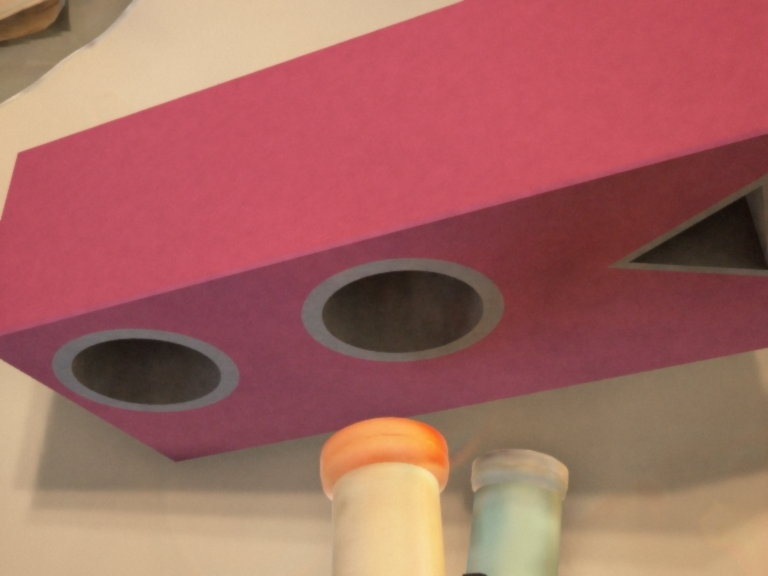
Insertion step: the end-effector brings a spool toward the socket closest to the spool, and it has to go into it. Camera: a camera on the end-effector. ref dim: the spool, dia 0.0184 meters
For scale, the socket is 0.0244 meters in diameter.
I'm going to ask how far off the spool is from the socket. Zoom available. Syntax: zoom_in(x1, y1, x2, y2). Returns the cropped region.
zoom_in(170, 116, 630, 576)
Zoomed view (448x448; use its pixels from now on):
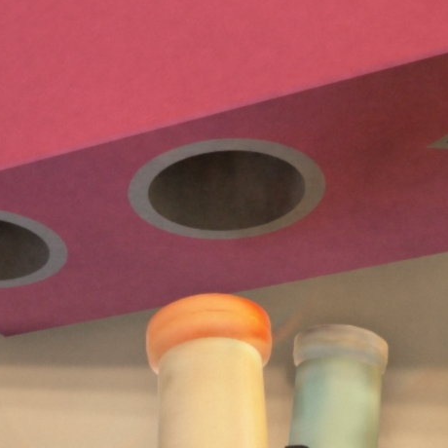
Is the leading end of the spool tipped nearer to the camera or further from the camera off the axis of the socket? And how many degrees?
12° further
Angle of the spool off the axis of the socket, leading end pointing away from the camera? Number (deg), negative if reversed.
12
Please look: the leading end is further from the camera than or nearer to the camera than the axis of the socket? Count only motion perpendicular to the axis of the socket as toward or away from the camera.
Further
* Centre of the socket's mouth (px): [226, 193]
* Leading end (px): [208, 324]
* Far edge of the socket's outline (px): [227, 231]
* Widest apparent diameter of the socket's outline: 158 px
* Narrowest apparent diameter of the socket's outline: 80 px
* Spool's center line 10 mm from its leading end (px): [210, 384]
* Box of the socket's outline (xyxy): [147, 150, 305, 230]
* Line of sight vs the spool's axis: 56°
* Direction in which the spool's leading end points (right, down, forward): [-0.03, -0.72, 0.69]
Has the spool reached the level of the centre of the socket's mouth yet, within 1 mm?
No
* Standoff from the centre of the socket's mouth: 19 mm
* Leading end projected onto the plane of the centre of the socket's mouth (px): [205, 214]
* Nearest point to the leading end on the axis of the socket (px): [231, 307]
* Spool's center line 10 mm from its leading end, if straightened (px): [210, 390]
